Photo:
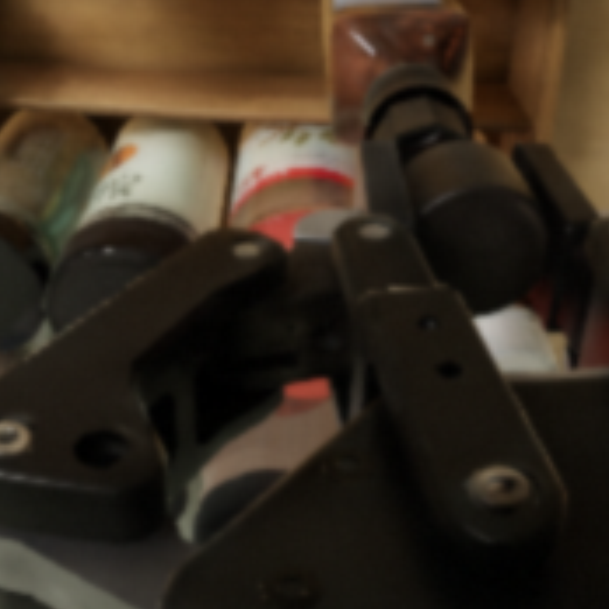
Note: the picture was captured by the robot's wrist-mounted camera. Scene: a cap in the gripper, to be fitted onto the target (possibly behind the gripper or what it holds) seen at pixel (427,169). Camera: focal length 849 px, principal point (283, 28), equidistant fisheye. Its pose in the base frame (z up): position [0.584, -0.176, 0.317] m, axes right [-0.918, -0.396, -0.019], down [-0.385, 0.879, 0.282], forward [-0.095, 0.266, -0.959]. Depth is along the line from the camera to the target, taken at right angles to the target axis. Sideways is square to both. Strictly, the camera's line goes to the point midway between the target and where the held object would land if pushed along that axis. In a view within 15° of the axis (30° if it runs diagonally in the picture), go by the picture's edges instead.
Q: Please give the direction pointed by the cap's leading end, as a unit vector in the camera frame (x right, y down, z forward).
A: [0.02, -0.27, 0.96]
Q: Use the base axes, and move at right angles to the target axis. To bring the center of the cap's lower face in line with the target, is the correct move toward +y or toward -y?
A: +y
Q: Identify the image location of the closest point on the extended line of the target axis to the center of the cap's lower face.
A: (442, 217)
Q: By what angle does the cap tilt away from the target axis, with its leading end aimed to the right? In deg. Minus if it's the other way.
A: 0
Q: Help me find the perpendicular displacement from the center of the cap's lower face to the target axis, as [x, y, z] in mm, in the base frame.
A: [1.0, 4.0, 0.0]
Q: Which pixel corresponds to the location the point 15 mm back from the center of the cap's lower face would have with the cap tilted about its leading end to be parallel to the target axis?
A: (471, 242)
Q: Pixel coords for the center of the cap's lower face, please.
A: (457, 202)
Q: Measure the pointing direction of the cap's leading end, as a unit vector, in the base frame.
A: [0.00, 0.01, -1.00]
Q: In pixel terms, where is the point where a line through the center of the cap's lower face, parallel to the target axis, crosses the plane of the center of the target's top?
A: (440, 155)
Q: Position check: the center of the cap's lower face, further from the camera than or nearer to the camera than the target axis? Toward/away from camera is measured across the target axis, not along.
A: Nearer
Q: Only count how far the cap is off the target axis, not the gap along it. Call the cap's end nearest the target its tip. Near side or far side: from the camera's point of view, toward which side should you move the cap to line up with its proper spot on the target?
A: Far side
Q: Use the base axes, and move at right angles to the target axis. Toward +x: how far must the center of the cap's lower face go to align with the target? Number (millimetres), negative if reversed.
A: +1
